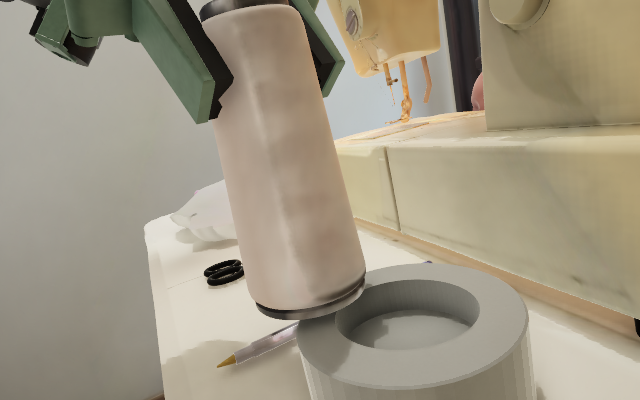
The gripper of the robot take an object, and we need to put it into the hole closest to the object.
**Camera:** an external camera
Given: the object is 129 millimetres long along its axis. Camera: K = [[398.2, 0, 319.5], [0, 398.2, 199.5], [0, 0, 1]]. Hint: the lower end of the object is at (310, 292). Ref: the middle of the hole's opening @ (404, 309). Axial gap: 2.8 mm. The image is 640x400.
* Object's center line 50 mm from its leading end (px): (287, 191)
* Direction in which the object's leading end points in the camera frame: [0.20, 0.95, 0.22]
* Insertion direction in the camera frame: [0.21, 0.95, 0.22]
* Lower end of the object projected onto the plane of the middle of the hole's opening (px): (311, 297)
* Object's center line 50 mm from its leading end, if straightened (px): (287, 191)
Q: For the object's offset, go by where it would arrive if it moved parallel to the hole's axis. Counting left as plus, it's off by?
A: 38.5 mm
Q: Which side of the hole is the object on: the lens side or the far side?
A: the far side
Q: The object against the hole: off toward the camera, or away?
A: away
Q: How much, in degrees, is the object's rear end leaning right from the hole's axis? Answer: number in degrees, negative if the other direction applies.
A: 0
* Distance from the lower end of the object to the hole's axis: 46.7 mm
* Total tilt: 0°
